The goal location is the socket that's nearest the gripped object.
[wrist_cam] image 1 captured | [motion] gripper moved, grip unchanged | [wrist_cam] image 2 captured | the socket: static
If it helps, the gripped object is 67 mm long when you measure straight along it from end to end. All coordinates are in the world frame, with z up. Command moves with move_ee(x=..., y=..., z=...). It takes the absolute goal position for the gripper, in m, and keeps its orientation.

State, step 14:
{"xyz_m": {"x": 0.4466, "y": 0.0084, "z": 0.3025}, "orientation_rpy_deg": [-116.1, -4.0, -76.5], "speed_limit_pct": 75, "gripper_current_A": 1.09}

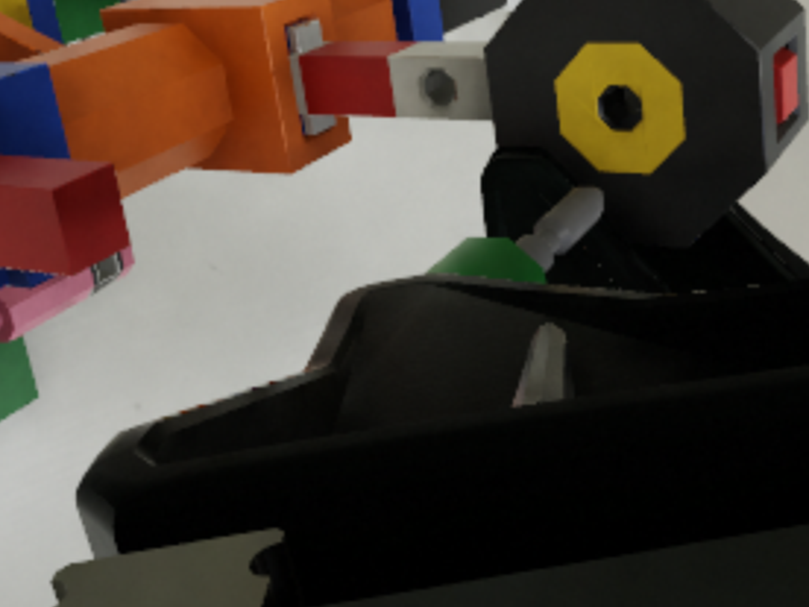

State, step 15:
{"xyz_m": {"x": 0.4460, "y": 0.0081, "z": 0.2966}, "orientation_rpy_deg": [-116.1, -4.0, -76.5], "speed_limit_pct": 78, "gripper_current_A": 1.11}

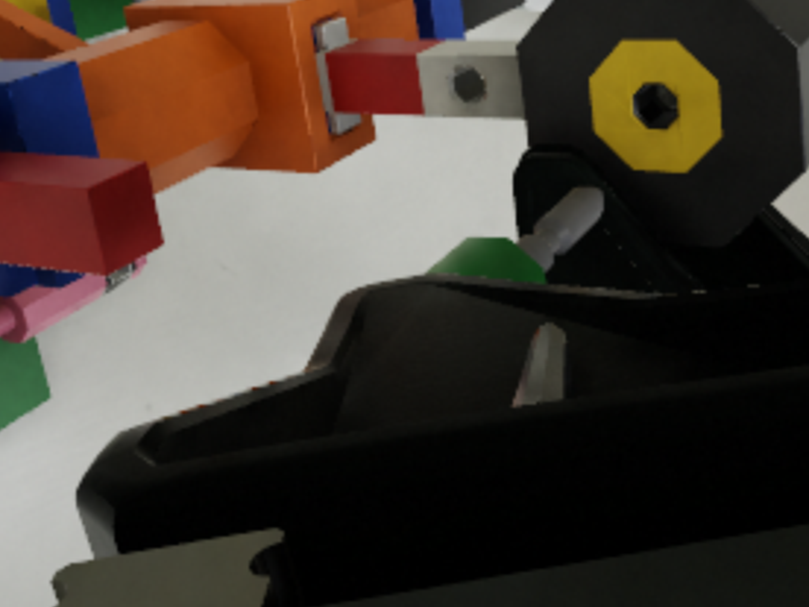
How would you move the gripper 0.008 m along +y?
move_ee(x=0.4460, y=0.0161, z=0.2966)
